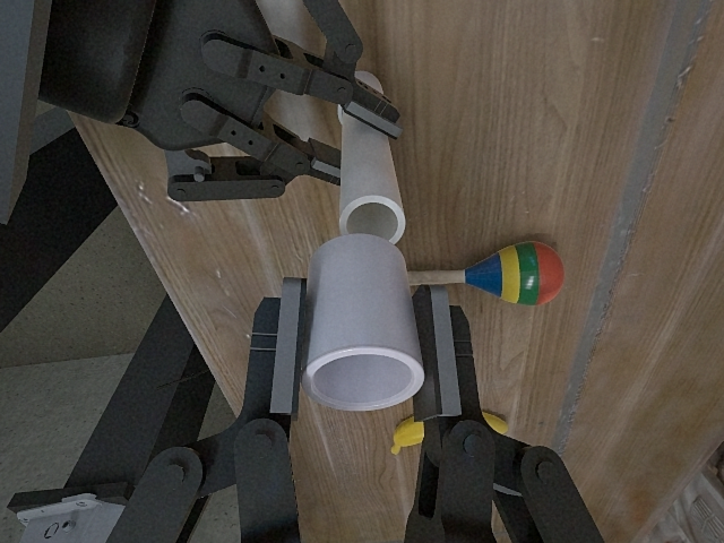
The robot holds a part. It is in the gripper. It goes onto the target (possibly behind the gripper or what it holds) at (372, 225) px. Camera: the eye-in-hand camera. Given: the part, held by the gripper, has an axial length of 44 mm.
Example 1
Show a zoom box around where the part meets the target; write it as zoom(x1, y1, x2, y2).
zoom(180, 160, 460, 440)
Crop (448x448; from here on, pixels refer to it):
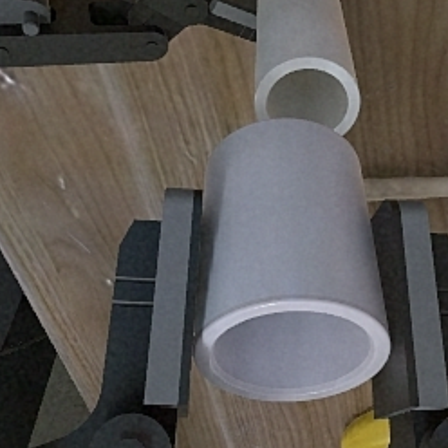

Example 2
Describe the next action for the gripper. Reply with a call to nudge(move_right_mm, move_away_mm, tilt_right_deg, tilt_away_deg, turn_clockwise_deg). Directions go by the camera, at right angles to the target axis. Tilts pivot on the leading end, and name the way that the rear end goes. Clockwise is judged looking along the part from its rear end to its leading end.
nudge(6.9, -0.4, 0, -8, 0)
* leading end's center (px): [283, 176]
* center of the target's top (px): [307, 105]
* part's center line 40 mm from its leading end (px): [291, 338]
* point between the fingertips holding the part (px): [290, 240]
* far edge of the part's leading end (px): [287, 226]
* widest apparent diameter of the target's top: 107 px
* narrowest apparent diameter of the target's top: 90 px
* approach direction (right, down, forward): [-0.03, -0.61, 0.79]

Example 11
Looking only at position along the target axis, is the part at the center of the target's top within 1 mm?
no
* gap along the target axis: 28.0 mm
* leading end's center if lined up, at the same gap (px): [314, 172]
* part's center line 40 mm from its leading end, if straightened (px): [288, 319]
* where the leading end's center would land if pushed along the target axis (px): [280, 108]
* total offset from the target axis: 6.9 mm
